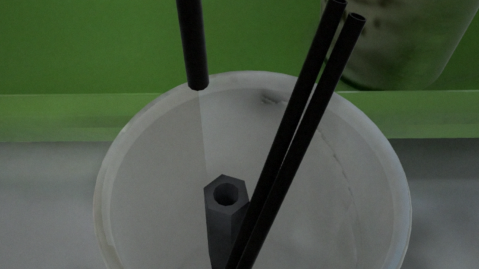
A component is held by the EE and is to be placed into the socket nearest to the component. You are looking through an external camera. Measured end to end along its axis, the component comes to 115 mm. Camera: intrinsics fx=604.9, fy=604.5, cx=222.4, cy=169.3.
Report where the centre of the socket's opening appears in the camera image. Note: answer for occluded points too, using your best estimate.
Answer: x=226, y=194

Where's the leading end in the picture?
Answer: x=198, y=82

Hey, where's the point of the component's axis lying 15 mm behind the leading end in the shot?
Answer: x=191, y=27

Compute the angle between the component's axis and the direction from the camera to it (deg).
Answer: 38.9°

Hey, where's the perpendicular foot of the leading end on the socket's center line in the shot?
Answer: x=224, y=50

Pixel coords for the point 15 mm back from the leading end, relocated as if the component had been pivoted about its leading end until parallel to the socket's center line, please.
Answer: x=194, y=26

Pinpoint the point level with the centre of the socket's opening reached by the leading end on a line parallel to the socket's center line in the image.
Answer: x=208, y=219

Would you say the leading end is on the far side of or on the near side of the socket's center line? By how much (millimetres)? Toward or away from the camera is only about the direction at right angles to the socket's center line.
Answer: Near side, 7.8 mm

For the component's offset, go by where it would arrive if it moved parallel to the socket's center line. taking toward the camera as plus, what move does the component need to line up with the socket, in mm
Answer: -7.8 mm

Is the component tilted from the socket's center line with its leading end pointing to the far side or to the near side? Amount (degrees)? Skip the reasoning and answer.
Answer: Far side, 0.6°
